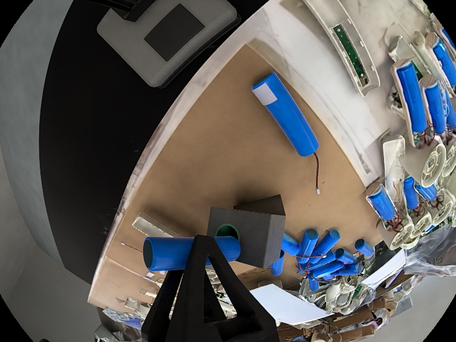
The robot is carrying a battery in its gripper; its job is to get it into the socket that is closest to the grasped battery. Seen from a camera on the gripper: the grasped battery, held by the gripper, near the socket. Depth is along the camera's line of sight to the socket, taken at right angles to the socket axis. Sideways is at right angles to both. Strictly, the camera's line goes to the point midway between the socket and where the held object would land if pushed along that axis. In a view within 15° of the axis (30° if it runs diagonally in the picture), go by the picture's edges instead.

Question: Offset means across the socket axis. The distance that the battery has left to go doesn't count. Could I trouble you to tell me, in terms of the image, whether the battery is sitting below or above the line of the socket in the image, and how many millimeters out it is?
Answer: Below, 9.5 mm
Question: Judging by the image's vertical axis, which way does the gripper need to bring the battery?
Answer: Up
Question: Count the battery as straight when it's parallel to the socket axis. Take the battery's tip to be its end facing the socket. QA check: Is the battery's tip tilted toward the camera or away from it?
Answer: The tip is tilted 11° toward the camera.
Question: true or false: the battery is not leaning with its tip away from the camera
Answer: true
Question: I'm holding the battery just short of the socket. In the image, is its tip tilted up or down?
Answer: Down
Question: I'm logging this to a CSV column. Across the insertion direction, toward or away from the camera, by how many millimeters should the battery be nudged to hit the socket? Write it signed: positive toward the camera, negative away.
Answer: -4.9
